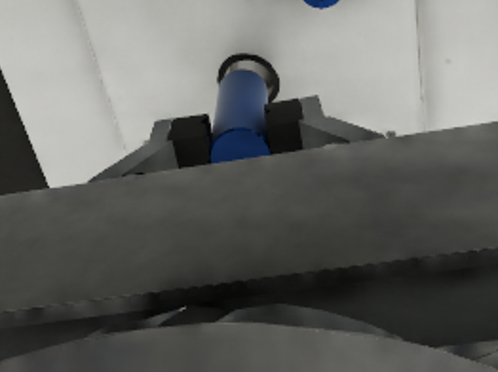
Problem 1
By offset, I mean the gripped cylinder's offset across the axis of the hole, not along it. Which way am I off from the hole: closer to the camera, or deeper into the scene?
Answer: Closer to the camera.

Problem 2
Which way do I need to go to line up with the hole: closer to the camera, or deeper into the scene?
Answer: Deeper into the scene.

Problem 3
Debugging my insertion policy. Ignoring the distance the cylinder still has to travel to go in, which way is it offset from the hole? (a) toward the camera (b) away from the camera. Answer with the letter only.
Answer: a

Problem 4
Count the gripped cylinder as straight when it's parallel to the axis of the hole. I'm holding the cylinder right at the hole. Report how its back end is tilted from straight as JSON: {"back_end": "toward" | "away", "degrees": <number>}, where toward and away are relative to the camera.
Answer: {"back_end": "toward", "degrees": 15}

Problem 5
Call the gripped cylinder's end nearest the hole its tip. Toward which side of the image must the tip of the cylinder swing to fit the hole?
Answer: Right
